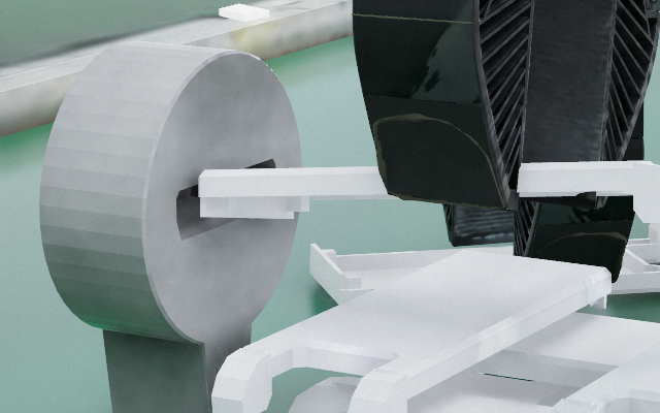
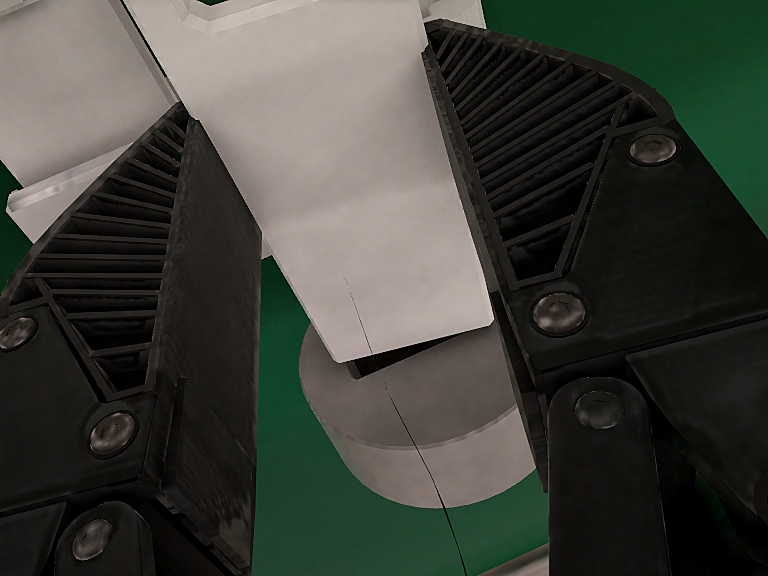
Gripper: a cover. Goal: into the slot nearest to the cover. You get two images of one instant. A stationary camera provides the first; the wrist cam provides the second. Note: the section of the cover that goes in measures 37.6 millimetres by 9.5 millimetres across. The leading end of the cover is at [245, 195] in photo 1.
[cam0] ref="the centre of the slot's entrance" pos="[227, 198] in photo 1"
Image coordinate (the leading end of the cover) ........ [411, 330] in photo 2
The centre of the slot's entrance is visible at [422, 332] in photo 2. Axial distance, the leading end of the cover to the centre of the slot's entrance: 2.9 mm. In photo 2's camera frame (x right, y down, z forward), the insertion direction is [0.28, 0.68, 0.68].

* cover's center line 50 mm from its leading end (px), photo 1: [458, 191]
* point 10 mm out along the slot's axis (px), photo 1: [268, 203]
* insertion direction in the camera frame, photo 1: [-0.86, -0.11, 0.49]
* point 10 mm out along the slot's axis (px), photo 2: [411, 304]
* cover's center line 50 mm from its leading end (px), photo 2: [348, 174]
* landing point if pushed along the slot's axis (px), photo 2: [414, 338]
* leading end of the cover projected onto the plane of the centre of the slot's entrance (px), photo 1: [233, 193]
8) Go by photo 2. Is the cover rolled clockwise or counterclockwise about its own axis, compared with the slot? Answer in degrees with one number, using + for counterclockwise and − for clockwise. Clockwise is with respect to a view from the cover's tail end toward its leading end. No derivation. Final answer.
-12
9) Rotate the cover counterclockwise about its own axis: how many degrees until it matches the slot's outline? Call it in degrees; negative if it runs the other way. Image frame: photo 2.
12
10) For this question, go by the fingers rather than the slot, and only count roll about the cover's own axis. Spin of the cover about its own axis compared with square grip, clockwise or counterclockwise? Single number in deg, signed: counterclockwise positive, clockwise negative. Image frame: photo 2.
-1
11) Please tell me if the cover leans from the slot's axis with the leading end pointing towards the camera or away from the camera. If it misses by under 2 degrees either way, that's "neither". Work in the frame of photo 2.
away
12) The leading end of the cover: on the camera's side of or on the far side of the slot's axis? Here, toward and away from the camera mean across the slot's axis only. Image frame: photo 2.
camera's side
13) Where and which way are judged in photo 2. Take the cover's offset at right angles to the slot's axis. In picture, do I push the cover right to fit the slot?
Yes
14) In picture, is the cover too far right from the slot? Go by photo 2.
No
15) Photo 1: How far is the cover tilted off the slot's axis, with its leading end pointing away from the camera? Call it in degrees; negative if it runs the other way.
1
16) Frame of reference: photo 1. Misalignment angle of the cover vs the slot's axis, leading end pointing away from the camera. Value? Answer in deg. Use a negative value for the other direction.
1
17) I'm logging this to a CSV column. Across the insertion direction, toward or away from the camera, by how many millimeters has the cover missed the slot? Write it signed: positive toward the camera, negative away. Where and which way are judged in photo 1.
-2
